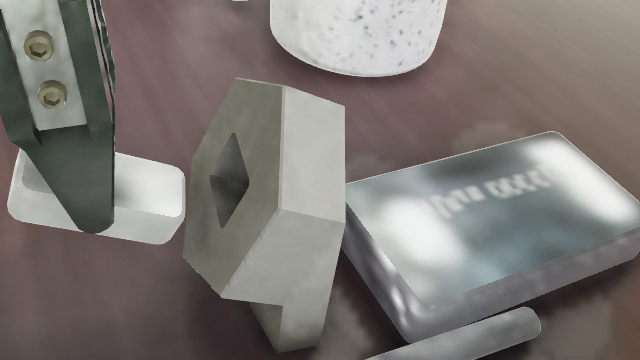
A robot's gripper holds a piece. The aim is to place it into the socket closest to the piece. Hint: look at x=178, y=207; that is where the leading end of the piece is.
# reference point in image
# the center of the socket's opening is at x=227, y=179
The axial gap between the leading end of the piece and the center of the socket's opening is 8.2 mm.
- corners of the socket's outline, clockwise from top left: x=234, y=129, x=250, y=184, x=221, y=231, x=208, y=174
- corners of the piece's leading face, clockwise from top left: x=187, y=170, x=186, y=221, x=169, y=245, x=171, y=196
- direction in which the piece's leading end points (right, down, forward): [0.86, 0.22, 0.47]
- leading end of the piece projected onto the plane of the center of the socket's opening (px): x=206, y=213

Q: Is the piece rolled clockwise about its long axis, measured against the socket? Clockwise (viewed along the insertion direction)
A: yes

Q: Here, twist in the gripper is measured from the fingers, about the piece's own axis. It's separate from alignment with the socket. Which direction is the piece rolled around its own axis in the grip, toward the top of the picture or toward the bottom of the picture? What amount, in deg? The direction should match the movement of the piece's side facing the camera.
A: 21° down

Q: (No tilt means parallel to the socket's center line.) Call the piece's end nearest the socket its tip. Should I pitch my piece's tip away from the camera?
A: Yes.

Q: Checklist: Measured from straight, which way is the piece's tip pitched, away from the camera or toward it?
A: The tip is pitched 4° toward the camera.

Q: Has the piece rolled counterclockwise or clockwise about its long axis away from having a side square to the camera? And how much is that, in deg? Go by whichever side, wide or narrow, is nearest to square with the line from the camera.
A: 36° counterclockwise

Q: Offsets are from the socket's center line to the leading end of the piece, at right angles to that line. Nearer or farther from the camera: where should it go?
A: nearer

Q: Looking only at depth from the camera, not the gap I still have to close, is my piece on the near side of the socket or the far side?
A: It's on the far side.
